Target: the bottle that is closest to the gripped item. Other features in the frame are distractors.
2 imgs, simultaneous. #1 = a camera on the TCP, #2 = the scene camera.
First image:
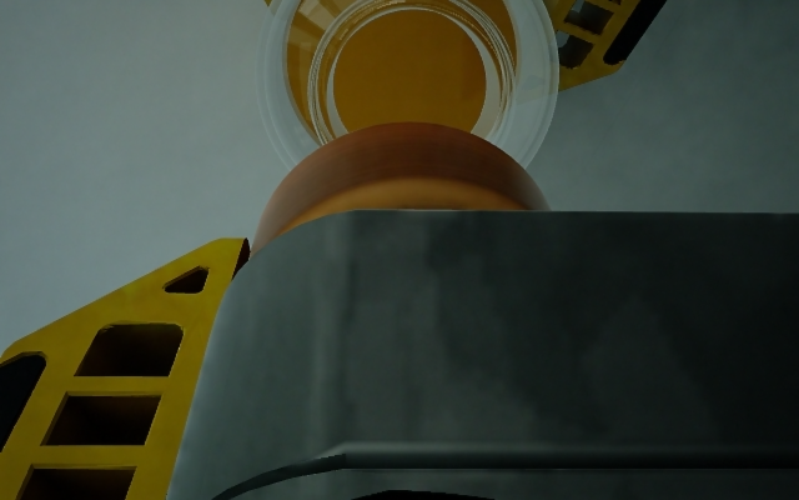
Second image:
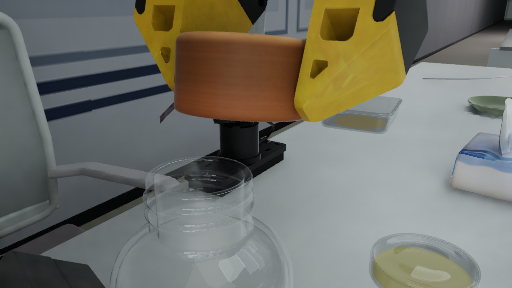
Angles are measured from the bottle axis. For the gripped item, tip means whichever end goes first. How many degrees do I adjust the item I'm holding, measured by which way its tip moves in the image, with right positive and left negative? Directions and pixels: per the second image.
4°
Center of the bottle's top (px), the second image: x=199, y=173
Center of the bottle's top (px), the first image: x=413, y=100
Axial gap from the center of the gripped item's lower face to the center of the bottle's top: 15.5 mm

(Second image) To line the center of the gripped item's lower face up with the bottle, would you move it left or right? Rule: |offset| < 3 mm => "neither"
Left

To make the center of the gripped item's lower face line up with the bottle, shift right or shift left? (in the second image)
Left
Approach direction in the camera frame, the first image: [-0.02, -0.29, 0.96]
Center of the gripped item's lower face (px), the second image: x=241, y=113
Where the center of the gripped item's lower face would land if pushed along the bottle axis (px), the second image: x=241, y=152
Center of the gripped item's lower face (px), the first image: x=406, y=265
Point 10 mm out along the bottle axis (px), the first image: x=416, y=107
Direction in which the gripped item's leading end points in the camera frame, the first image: [-0.04, -0.44, 0.90]

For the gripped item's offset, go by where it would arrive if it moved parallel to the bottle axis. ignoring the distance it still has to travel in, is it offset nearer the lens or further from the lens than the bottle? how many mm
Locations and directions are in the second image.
further from the lens, 19.5 mm

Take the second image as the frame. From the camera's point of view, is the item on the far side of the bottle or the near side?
The far side

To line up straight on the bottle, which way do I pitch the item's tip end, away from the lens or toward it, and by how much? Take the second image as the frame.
Away from the lens, 8°

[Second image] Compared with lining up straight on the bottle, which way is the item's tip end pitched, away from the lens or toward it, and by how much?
Toward the lens, 8°
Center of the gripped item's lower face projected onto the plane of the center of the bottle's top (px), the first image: x=404, y=239
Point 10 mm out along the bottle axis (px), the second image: x=198, y=145
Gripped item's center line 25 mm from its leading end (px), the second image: x=245, y=44
